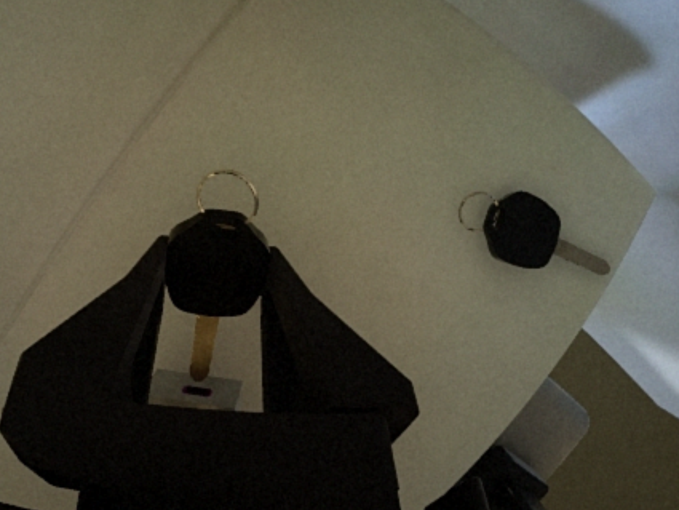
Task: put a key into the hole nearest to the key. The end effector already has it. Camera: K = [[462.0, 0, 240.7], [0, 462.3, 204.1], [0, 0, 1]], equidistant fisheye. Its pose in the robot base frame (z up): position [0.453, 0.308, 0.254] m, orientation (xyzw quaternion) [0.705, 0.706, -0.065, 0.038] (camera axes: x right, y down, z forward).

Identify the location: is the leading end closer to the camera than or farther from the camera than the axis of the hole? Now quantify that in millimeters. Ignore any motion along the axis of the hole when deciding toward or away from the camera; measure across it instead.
Farther, 2 mm
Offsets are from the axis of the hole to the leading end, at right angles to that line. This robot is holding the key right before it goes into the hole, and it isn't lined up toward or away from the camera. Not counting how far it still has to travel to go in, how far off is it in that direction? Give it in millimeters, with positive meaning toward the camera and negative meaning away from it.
-2 mm
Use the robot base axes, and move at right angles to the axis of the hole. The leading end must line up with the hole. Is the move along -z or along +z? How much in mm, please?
+z, 2 mm
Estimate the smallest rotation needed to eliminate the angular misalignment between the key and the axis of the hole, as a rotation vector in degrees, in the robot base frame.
[2, -10, 9]
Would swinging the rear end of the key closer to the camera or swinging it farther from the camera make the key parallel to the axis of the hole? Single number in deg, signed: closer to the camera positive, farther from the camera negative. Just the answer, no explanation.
-11.9
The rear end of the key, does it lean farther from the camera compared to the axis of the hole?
No
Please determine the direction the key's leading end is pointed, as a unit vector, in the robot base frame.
[0.86, -0.23, -0.46]
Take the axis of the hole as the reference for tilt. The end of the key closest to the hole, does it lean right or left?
It leans left.
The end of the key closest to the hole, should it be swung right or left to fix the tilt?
It should be swung right.
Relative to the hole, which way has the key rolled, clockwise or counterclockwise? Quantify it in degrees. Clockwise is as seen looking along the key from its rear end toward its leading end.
Can't tell exactly from this view: probably between 1.0° counterclockwise and 32.0° counterclockwise. I'd look again from closer, or from another side.
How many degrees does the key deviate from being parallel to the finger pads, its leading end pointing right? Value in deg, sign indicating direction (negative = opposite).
-2.0
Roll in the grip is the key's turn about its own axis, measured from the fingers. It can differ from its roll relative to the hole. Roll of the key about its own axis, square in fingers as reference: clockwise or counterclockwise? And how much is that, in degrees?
Unclear from this view: probably between 18.0° clockwise and 13.0° counterclockwise. I'd look again from closer, or from another side.
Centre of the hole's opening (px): (196, 391)
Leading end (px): (197, 380)
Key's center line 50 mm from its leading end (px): (213, 284)
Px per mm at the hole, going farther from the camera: 1.5
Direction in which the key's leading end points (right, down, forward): [-0.16, 0.87, 0.46]
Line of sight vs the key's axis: 40.4°
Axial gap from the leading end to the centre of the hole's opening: 4 mm
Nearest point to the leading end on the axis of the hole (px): (196, 383)
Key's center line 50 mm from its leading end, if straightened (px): (195, 268)
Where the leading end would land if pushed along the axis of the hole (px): (197, 387)
